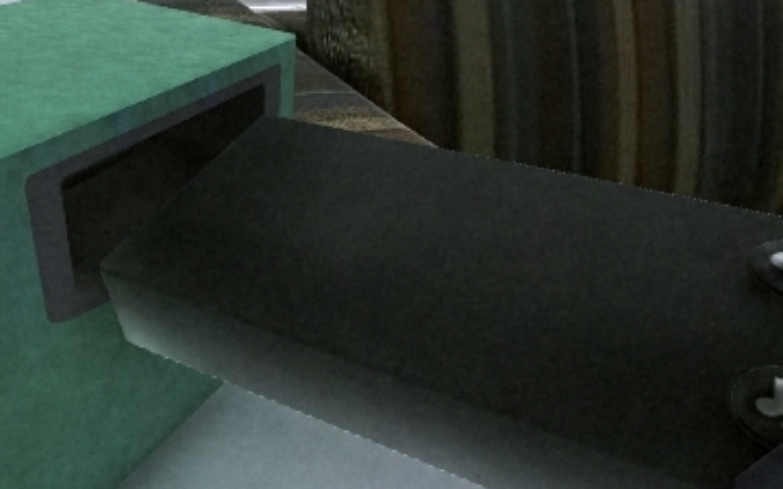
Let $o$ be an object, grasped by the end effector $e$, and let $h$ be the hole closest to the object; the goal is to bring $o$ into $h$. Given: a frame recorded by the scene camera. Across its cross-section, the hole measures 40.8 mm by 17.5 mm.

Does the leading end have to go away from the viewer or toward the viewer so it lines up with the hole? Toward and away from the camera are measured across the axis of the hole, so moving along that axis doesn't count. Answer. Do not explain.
toward
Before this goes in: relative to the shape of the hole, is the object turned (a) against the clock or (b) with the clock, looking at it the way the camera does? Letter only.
a
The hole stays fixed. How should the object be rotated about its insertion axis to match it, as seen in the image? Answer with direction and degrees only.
clockwise 11 degrees
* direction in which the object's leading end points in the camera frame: [-0.86, -0.26, 0.43]
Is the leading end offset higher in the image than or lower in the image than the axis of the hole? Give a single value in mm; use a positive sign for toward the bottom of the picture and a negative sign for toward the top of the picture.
4.3
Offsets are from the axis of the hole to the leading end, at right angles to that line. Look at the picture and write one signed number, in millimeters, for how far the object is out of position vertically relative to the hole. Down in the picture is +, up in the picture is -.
+4.3 mm
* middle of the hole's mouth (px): [181, 183]
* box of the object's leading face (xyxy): [95, 114, 272, 338]
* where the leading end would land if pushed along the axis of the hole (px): [193, 220]
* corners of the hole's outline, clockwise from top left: [59, 179], [264, 82], [262, 186], [78, 309]
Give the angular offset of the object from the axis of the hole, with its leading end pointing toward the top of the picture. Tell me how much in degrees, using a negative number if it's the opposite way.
-3
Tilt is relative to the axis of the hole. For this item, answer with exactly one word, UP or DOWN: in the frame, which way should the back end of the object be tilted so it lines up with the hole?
DOWN
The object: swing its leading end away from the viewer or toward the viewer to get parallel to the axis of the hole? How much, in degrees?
toward, 1°
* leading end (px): [198, 222]
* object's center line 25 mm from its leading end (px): [357, 270]
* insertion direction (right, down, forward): [-0.86, -0.31, 0.41]
